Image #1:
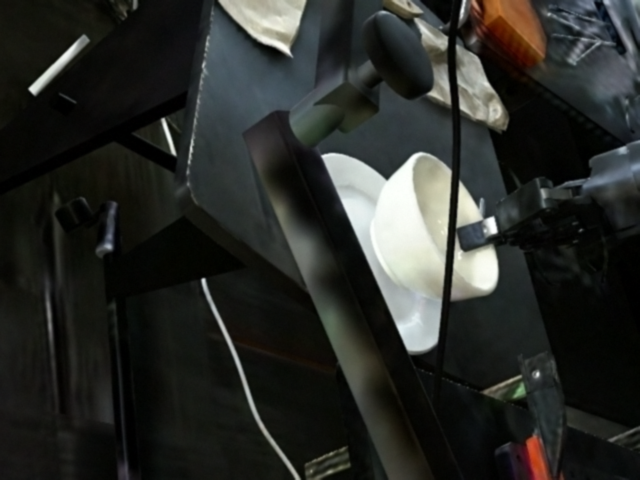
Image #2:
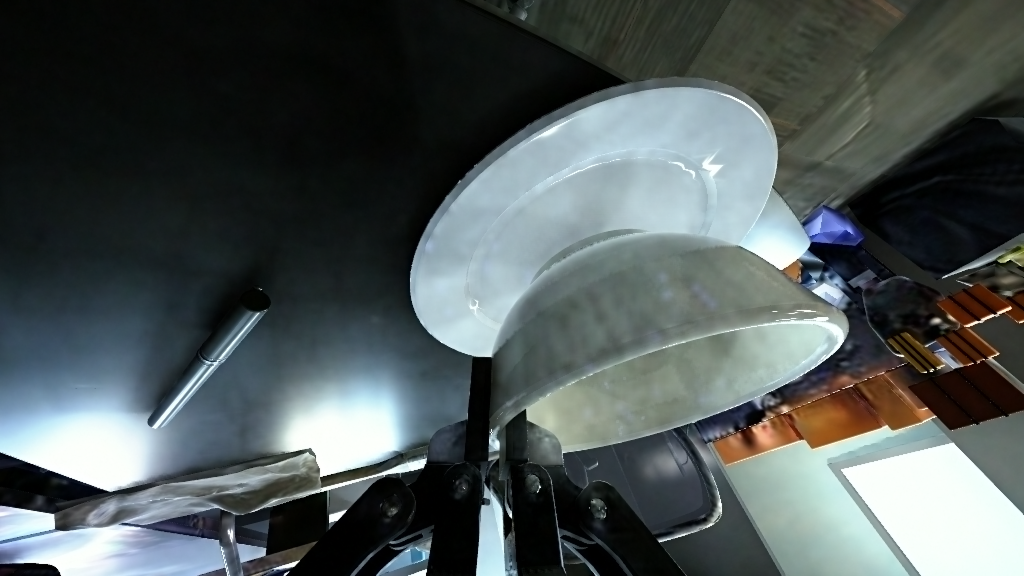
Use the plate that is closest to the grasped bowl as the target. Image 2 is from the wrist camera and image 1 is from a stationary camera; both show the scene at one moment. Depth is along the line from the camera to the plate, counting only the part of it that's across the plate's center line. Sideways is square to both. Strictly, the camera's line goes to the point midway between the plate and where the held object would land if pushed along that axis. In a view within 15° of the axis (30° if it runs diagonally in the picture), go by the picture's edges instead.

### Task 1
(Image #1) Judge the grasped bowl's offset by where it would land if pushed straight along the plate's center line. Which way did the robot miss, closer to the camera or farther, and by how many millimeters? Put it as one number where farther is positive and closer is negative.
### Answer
+2.2 mm
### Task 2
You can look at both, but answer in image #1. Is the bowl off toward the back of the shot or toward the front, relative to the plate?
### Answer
Toward the back
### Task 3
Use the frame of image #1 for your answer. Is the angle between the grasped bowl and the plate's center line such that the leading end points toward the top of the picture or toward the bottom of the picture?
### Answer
Up
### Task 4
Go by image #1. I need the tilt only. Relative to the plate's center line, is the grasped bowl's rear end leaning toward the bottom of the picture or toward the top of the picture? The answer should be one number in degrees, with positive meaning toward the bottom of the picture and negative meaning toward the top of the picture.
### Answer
2
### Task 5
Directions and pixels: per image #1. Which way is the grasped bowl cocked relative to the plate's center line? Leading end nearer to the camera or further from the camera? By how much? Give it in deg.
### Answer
Nearer, 4°
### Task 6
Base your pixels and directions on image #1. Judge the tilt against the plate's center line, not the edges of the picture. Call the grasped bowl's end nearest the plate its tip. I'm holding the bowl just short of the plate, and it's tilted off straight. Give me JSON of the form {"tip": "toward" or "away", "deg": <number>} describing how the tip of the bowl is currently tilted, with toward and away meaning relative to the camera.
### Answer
{"tip": "toward", "deg": 4}
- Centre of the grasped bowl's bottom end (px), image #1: (395, 254)
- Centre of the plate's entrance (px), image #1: (379, 250)
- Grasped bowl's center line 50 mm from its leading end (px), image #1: (443, 228)
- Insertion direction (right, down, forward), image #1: [-0.73, 0.44, 0.52]
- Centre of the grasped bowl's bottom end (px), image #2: (597, 281)
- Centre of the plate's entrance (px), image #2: (594, 274)
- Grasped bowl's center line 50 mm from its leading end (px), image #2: (639, 376)
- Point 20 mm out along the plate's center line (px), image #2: (610, 304)
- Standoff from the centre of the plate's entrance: 10.1 mm
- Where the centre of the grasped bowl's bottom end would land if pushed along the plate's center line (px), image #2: (589, 266)
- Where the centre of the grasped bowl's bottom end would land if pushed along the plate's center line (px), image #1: (386, 259)
